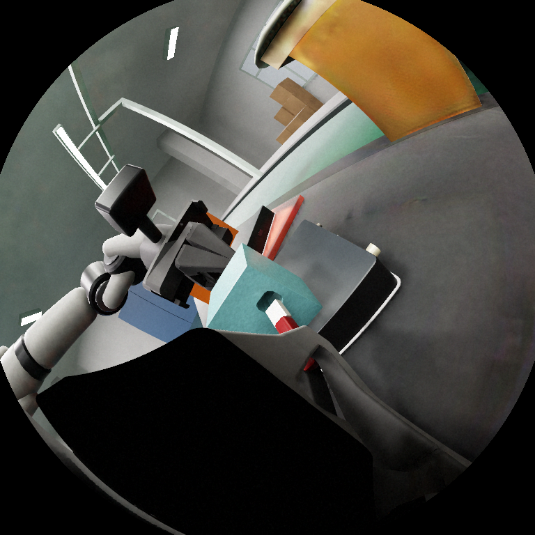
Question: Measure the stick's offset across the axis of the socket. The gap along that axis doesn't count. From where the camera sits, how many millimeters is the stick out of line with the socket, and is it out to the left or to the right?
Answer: 0.7 mm, to the right
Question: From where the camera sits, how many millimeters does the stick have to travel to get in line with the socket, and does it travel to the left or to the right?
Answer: 0.7 mm, to the left
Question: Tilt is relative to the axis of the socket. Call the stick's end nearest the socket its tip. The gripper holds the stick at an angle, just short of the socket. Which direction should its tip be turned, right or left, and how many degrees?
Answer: Right, 11 degrees
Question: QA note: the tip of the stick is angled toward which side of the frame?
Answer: Left
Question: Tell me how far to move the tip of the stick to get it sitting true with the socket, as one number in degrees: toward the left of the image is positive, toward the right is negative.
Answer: -11°
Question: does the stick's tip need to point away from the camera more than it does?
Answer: yes
